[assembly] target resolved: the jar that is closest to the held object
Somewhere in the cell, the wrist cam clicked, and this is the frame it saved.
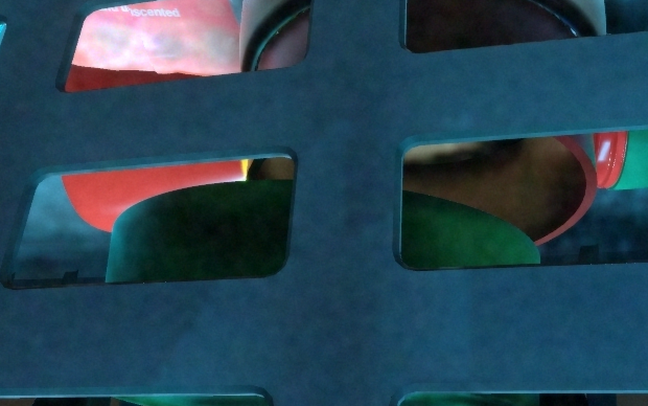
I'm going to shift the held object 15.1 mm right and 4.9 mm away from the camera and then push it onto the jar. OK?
Not yet. Swing the held object's back end 7° towards the camera, pivoting on its leading end. Then make that move, and guide it straight on.
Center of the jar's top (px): (416, 198)
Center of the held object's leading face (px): (323, 258)
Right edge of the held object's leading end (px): (536, 269)
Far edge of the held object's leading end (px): (331, 307)
